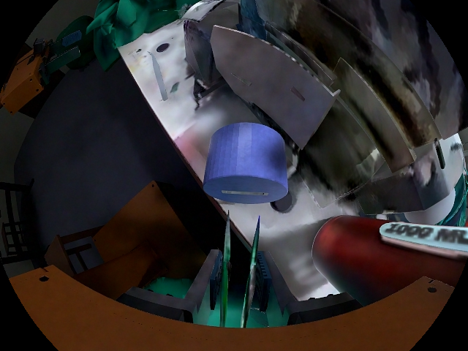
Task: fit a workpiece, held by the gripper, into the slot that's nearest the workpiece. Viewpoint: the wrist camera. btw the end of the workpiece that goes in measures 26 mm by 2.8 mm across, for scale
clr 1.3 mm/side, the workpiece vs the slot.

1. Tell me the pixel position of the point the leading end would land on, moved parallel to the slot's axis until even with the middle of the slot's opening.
(245, 196)

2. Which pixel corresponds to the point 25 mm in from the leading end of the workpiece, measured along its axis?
(241, 244)

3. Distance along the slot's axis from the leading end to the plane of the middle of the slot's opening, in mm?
12.6 mm

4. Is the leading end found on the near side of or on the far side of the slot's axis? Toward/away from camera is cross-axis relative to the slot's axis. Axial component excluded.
far side

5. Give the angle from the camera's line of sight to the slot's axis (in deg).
72

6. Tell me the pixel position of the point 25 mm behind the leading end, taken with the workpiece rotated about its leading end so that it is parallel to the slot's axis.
(242, 244)

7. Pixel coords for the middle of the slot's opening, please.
(245, 193)

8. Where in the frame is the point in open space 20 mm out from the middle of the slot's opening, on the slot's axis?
(243, 219)

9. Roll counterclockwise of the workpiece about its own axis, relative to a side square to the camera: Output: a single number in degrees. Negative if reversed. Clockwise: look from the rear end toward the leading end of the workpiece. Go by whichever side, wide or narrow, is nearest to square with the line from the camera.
-12

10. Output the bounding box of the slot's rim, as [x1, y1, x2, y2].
[225, 190, 264, 195]

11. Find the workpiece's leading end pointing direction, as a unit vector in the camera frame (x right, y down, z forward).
[0.09, -0.91, 0.40]

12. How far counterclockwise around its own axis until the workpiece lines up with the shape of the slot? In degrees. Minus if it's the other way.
12

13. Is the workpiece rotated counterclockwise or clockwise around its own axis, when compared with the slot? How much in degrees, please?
12° clockwise

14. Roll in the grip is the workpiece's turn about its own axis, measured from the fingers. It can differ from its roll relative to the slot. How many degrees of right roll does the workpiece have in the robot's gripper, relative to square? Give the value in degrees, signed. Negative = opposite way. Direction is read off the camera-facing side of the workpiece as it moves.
11

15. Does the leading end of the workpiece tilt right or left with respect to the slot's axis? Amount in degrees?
1° right

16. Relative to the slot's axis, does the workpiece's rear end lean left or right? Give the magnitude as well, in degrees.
1° left
